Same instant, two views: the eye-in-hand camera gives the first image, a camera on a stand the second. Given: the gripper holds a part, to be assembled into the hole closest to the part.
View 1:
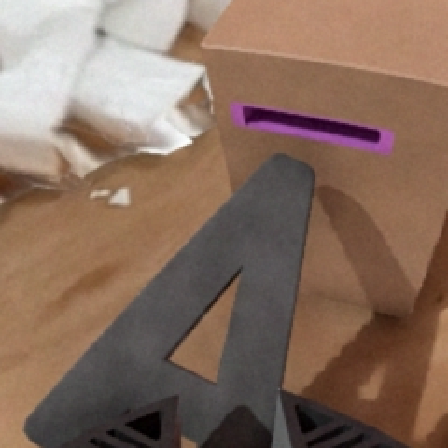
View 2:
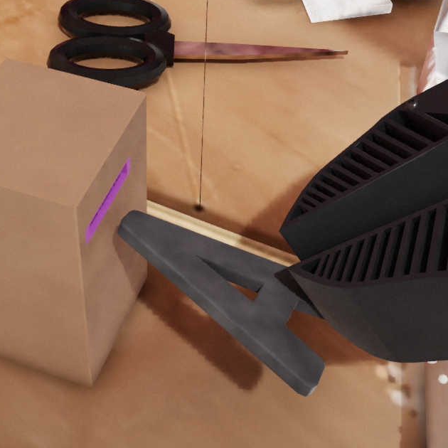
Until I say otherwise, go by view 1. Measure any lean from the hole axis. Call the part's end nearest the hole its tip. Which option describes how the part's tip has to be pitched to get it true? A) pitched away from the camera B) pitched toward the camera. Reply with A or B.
A
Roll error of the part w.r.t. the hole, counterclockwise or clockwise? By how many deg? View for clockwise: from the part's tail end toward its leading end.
15 degrees clockwise
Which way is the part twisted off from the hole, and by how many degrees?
Clockwise, 15°
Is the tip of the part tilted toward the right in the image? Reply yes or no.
yes
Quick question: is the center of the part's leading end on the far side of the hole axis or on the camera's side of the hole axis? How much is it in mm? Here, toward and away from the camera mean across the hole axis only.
5 mm to the far side
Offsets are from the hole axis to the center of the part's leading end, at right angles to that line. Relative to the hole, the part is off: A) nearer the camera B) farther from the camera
B
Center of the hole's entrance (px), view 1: (309, 127)
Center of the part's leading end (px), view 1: (295, 162)
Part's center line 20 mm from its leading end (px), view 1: (241, 269)
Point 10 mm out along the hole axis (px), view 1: (292, 172)
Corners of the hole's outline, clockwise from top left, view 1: (241, 105), (380, 130), (378, 150), (244, 125)
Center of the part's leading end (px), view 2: (123, 220)
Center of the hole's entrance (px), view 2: (108, 199)
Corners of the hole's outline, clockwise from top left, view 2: (126, 161), (127, 174), (89, 238), (88, 225)
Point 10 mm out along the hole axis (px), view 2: (147, 210)
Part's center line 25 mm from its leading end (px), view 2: (211, 271)
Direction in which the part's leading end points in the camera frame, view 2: [-0.86, -0.49, 0.17]
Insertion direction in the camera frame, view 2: [-0.94, -0.26, 0.22]
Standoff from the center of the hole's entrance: 4 mm
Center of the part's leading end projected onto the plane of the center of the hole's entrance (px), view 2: (107, 215)
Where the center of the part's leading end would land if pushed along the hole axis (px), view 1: (302, 144)
